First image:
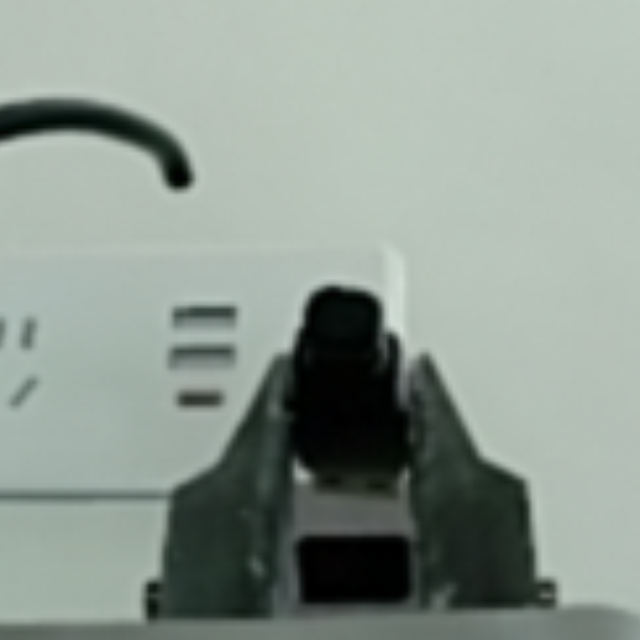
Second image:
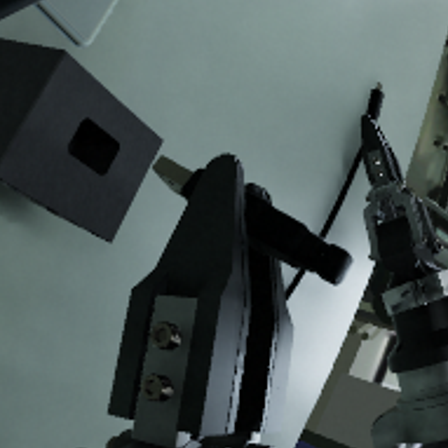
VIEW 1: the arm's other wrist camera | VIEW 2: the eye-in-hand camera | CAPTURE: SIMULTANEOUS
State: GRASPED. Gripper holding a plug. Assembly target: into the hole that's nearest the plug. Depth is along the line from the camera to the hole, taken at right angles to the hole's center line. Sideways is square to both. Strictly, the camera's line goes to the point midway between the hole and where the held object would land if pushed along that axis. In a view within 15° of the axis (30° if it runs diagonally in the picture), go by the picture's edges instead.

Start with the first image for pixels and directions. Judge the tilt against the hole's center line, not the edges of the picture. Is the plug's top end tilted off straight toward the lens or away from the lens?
Toward the lens, 9 degrees.
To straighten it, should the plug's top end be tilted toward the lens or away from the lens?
Away from the lens, 9 degrees.
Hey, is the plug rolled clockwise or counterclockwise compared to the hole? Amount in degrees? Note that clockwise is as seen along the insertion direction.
clockwise, 7°
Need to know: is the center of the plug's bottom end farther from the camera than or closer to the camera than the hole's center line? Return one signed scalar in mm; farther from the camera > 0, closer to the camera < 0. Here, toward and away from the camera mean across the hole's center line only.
0.1
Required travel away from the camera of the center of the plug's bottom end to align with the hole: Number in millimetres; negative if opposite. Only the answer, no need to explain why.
-0.1
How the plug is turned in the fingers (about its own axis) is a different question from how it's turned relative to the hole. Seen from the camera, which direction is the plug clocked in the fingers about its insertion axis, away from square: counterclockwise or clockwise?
clockwise
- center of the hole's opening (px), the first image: (352, 568)
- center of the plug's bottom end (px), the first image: (357, 482)
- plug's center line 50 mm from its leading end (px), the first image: (344, 328)
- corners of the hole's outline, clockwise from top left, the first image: (292, 536), (411, 534), (413, 601), (291, 603)
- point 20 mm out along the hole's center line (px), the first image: (347, 506)
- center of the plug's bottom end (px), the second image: (166, 172)
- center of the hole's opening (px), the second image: (94, 147)
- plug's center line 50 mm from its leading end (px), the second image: (328, 261)
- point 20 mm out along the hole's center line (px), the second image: (144, 164)
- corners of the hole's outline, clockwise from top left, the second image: (85, 114), (122, 144), (104, 178), (65, 150)
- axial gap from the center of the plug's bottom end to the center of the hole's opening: 26.7 mm
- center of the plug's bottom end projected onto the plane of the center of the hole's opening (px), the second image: (98, 149)
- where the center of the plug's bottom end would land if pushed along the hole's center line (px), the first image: (362, 567)
